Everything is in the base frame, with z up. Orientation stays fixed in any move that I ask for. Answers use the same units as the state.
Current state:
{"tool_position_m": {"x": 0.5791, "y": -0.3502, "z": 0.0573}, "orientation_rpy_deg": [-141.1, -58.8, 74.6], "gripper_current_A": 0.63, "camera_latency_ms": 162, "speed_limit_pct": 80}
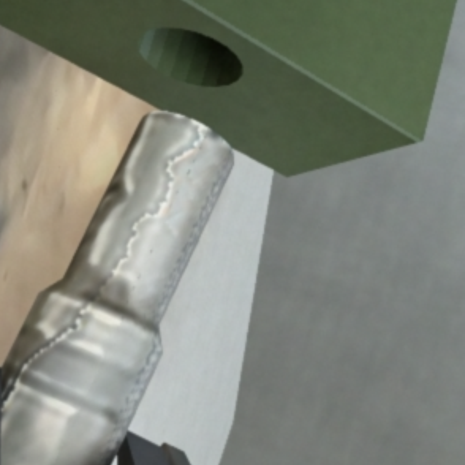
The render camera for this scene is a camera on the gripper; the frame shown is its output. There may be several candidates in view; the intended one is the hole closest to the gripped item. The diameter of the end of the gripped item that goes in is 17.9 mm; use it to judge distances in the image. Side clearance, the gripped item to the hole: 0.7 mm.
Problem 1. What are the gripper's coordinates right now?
{"x": 0.5791, "y": -0.3502, "z": 0.0573}
